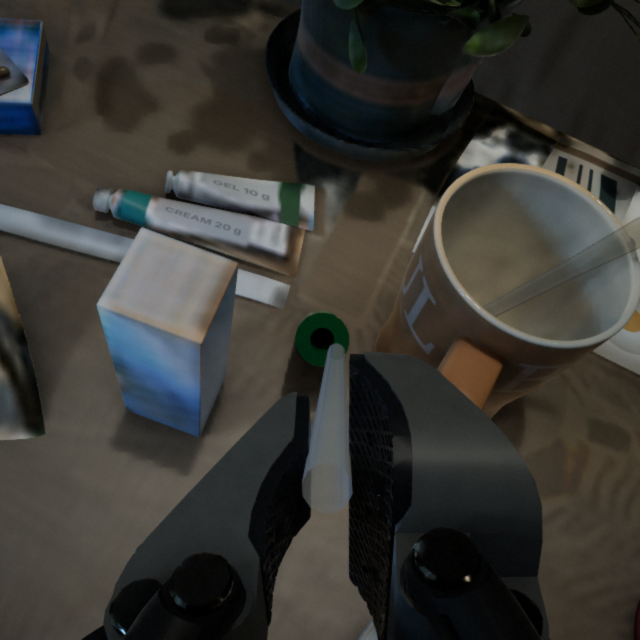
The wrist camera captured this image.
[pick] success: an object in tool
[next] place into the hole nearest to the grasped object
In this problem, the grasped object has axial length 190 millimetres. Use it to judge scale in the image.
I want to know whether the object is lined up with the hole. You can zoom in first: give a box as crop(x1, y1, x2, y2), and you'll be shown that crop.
crop(280, 300, 380, 400)
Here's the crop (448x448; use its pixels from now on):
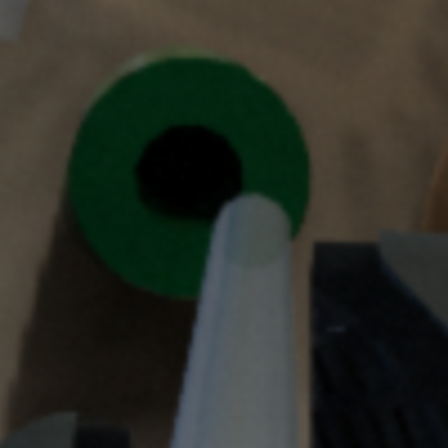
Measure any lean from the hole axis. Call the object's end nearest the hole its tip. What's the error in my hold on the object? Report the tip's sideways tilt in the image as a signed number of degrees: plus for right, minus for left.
3°
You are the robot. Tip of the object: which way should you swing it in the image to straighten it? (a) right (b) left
b
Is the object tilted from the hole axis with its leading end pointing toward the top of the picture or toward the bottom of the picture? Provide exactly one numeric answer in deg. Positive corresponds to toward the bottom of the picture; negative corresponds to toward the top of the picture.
-1
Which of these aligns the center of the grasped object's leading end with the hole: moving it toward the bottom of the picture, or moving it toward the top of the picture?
up
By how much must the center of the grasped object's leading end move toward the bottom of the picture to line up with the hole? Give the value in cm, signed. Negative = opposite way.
-0.4
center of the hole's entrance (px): (189, 178)
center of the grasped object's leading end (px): (252, 232)
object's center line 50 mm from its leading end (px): (248, 297)
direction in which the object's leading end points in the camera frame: [0.03, -0.06, 1.00]
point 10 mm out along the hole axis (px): (192, 185)
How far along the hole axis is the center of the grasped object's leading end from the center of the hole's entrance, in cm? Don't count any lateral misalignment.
Can't tell exactly from nearly end-on: probably 0 to 3.1 cm. A look from the side would settle it.
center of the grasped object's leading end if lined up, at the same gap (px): (194, 191)
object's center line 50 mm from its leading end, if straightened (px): (280, 288)
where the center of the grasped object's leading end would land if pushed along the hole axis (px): (244, 216)
